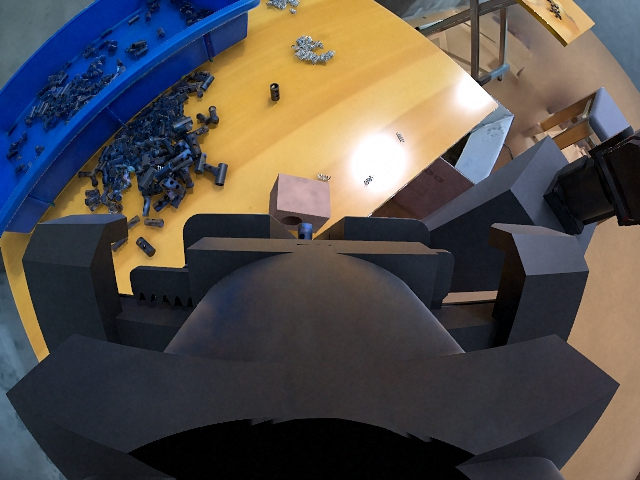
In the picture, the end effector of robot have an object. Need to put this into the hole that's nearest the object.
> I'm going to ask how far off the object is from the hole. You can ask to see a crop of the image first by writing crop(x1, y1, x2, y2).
crop(240, 180, 340, 280)
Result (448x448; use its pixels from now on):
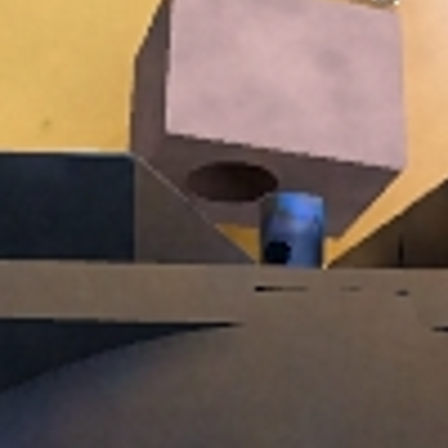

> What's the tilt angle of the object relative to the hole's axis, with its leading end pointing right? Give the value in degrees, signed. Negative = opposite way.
+1

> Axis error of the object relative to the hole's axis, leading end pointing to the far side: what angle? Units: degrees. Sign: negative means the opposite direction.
-17

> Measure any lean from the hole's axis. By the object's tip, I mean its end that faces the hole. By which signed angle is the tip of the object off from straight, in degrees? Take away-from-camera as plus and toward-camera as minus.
-17°
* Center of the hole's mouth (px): (231, 183)
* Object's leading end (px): (292, 198)
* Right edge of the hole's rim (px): (278, 183)
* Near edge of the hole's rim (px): (231, 161)
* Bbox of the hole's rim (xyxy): [185, 161, 277, 203]
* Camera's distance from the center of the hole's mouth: 16.1 cm
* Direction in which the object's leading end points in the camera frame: [0.01, -0.99, 0.10]
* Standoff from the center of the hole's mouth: 2.3 mm
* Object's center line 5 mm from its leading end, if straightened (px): (292, 234)
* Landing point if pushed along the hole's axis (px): (292, 182)
